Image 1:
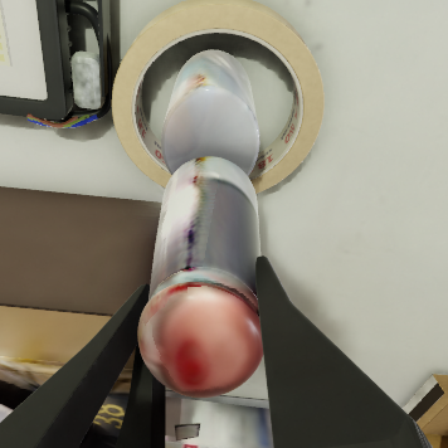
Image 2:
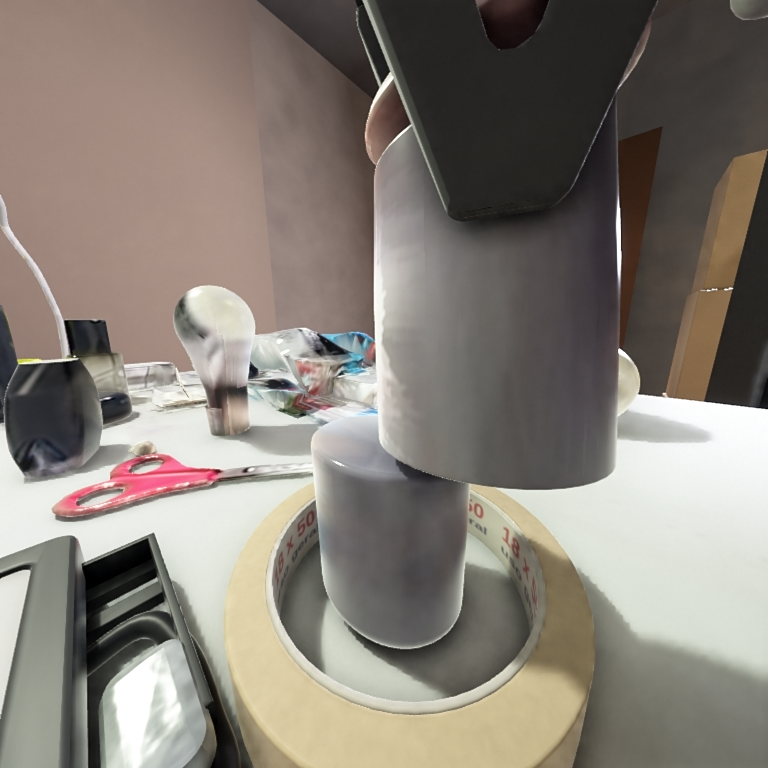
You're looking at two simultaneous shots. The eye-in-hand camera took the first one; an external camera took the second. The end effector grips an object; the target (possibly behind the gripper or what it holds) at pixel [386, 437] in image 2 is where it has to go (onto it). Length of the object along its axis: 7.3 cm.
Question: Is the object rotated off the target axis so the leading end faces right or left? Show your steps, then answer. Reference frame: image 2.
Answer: Leading end at [477, 439]
30 mm back along its center line: [477, 308]
If it were straight, that would be at [486, 307]
The difference has a component of 9.0 px left
At about 4.9 px/mm, that's 9.0 / 4.9 = 1.8 mm
Its back end leans asin(1.8 / 30) = 3° that way, so its leading end points right
=> right
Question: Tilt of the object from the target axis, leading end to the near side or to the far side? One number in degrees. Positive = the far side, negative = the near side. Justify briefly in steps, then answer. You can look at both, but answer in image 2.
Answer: Leading end at [477, 439]
30 mm back along its center line: [477, 308]
If it were straight, that would be at [486, 307]
The difference has a component of 0.7 px to the far side
At about 0.89 px/mm, that's 0.7 / 0.89 = 0.8 mm
Its back end leans asin(0.8 / 30) = 2° that way, so its leading end points to the near side
=> -2
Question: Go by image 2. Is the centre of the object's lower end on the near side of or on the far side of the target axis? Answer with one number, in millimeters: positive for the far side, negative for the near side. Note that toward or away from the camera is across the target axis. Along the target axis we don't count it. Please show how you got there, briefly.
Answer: Image 2: leading end at [477, 439], target at [386, 437]
Image 1: leading end at [209, 208], target at [209, 147]
Let g be the gap along the axis, d the offset away from image 2's camera, and s the offset to the right in image 2
s ≈ 23.5 mm
In image 2 it looks -0.7 mm out along the axis: 0.92 g + 0.4 d - 0.06 s = -0.7
In image 1 it looks 0.9 mm across the axis (right is positive): 0.88 d + 0.47 s = 0.9
Solving: g = 5.8 mm, d = -11.5 mm
=> -11.5
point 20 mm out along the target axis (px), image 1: [208, 176]
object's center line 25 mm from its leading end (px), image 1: [207, 247]
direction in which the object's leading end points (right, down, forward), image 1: [0.06, -0.54, 0.84]
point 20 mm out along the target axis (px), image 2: [386, 370]
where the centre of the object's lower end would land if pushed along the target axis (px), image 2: [476, 462]
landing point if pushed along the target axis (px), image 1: [209, 200]
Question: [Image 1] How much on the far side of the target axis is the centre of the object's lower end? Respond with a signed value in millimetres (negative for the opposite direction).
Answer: 26.1
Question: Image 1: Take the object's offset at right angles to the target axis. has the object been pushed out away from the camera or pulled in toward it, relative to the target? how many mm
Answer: pushed out away from the camera, 26.1 mm
